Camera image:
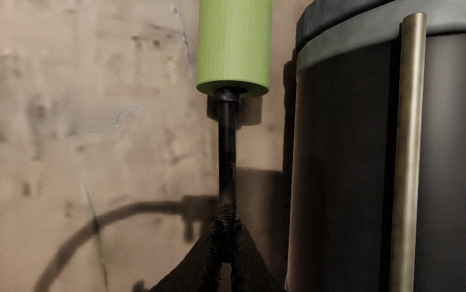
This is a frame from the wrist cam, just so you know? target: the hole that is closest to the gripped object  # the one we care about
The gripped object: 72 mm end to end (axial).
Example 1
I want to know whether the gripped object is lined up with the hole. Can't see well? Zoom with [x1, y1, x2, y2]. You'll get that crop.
[160, 70, 310, 220]
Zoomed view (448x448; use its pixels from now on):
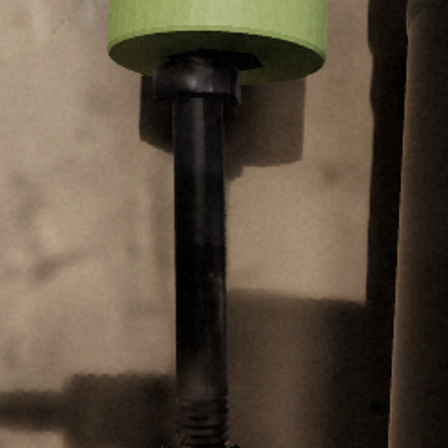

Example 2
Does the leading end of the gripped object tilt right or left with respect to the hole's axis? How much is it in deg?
Left, 3°

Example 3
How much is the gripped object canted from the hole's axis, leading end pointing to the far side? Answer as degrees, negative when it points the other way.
3
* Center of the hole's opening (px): x=216, y=61
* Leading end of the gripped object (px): x=197, y=67
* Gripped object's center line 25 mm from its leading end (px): x=199, y=236
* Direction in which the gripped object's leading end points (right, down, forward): [-0.02, -1.00, 0.06]
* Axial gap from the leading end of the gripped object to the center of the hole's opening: 1.0 mm
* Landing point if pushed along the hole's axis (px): x=197, y=60
